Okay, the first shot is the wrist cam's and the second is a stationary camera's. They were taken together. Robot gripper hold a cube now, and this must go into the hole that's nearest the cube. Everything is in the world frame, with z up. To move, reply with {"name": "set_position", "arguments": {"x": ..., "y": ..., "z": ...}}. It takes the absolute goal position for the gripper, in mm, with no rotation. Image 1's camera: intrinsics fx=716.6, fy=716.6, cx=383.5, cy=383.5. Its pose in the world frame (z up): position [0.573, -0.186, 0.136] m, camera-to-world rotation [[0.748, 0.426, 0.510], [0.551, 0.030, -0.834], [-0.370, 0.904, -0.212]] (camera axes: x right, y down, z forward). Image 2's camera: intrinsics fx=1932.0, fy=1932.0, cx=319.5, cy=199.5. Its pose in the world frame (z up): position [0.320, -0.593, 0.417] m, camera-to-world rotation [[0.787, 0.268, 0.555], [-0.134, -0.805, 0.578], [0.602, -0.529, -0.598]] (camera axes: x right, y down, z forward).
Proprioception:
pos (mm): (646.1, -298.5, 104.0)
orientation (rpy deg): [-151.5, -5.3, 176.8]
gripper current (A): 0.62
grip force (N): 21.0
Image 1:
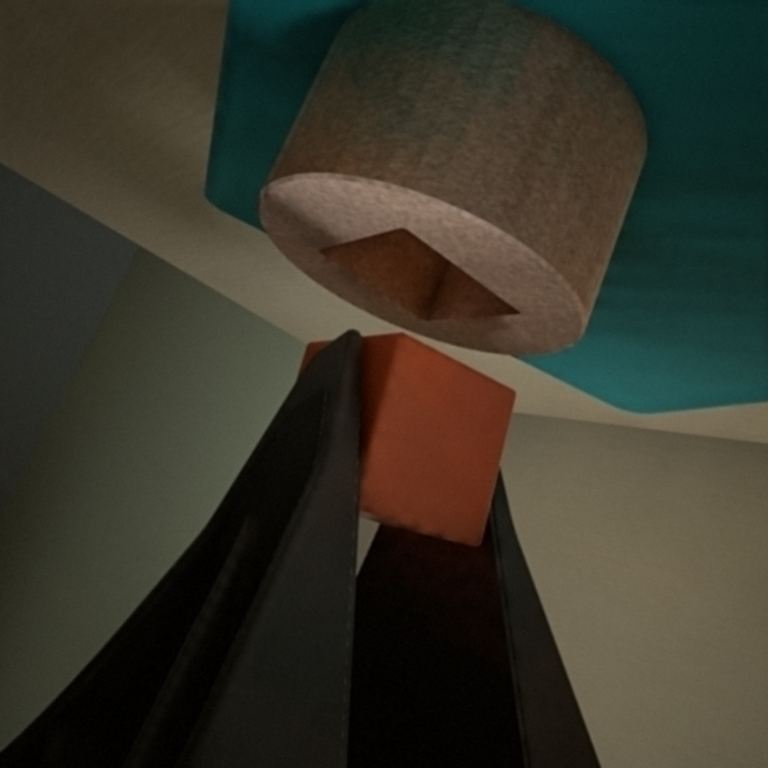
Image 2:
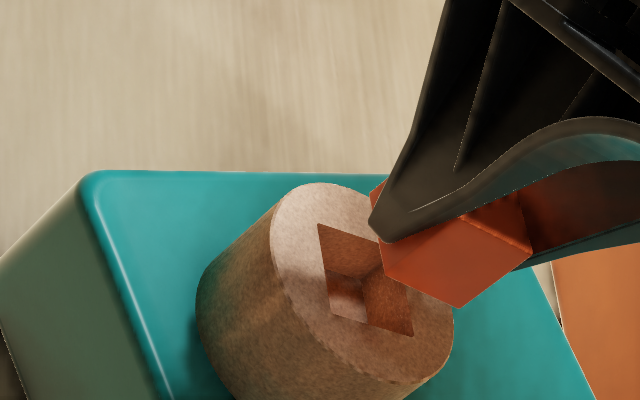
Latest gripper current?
0.62 A
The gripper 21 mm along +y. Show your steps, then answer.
Now at (646.1, -298.5, 104.0)
Move by (0.0, 21.0, 0.0)
x: 646.1 + 0.0 = 646.1
y: -298.5 + 21.0 = -277.5
z: 104.0 + 0.0 = 104.0
Answer: {"name": "set_position", "arguments": {"x": 646.1, "y": -277.5, "z": 104.0}}
